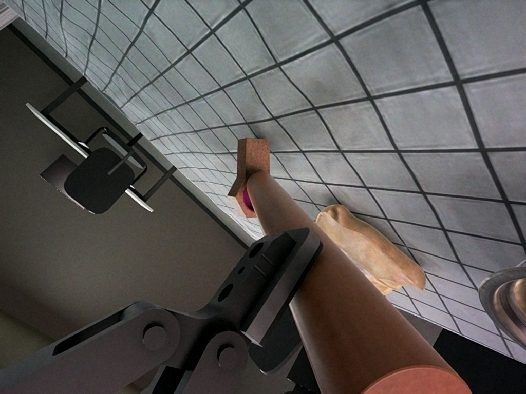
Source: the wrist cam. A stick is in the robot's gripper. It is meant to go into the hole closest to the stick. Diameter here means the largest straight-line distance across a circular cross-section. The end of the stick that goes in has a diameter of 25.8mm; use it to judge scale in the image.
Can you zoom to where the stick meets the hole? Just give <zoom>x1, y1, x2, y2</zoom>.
<zoom>220, 110, 350, 240</zoom>
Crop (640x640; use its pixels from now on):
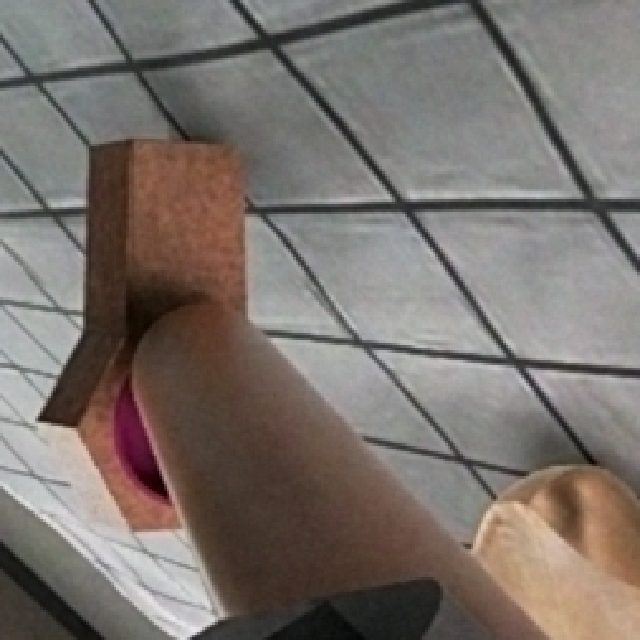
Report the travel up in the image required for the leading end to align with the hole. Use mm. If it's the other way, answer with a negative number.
-9.3
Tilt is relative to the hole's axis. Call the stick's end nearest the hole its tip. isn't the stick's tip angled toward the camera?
no
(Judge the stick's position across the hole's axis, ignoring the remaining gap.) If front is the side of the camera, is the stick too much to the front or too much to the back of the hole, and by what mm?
Too much to the front, 2.3 mm.
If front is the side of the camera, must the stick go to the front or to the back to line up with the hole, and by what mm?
To the back, 2.3 mm.
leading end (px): (203, 374)
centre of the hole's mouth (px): (188, 424)
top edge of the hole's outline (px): (198, 348)
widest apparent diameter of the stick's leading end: 144 px
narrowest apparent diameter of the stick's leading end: 140 px
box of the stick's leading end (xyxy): [131, 303, 274, 444]
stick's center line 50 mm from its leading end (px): (241, 435)
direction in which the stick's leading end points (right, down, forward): [-0.12, -0.21, 0.97]
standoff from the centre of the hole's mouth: 7.3 mm
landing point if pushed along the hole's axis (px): (184, 372)
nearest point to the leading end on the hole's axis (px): (207, 427)
